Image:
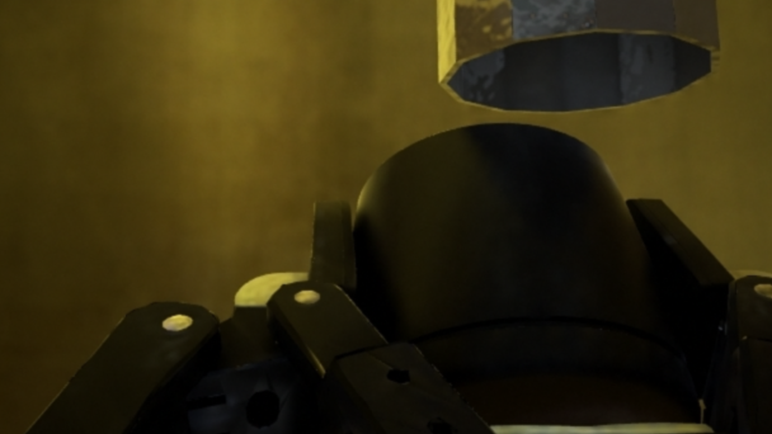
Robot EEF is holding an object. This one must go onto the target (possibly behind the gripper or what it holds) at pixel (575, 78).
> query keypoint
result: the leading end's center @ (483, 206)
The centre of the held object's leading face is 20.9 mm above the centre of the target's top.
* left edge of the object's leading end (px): (358, 222)
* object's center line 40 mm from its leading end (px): (510, 392)
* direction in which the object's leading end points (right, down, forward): [-0.02, -0.79, 0.62]
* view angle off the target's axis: 73°
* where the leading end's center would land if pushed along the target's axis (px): (479, 105)
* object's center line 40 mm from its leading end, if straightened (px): (489, 411)
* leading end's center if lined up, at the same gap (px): (581, 189)
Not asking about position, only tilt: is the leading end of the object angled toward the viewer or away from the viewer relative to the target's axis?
away
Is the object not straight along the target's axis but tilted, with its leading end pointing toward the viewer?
no
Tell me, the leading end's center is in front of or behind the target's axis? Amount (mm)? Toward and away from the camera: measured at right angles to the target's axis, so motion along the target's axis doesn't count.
behind, 14.2 mm
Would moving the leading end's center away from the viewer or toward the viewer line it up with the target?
toward
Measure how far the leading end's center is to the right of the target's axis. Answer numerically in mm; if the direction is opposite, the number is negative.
-18.5
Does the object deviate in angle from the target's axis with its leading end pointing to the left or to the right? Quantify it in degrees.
left, 7°
